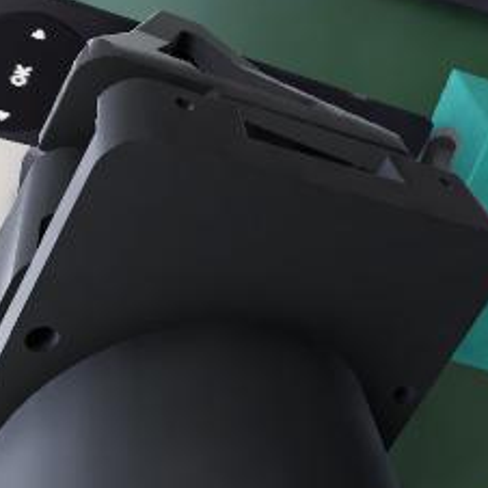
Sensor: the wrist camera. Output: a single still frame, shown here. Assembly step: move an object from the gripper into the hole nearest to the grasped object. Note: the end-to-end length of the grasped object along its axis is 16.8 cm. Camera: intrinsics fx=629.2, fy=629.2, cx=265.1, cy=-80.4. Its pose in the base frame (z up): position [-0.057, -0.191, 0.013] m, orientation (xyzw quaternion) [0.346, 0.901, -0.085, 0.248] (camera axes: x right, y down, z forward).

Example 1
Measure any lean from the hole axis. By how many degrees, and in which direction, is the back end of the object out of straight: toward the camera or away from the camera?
17°, toward the camera
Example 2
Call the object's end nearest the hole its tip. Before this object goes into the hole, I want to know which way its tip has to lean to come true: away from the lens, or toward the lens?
Toward the lens
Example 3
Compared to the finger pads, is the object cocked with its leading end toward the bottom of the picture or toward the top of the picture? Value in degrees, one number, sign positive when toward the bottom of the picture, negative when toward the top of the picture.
0
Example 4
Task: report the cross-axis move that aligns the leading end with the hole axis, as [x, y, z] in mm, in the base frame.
[0.9, 4.4, 5.6]
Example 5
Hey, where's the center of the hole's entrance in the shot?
(422, 191)
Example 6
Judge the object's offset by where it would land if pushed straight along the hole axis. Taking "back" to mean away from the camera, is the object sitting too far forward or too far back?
too far back
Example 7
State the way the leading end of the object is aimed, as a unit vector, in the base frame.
[-0.17, 0.66, -0.73]
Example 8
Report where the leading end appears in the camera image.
(394, 164)
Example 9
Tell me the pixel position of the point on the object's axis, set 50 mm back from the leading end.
(268, 128)
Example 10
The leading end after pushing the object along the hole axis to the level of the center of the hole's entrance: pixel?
(420, 172)
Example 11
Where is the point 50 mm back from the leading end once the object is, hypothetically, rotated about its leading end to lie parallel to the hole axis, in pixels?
(255, 122)
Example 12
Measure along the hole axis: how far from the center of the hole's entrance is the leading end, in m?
0.0093 m
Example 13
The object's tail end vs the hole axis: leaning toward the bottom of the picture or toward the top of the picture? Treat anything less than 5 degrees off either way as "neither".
neither
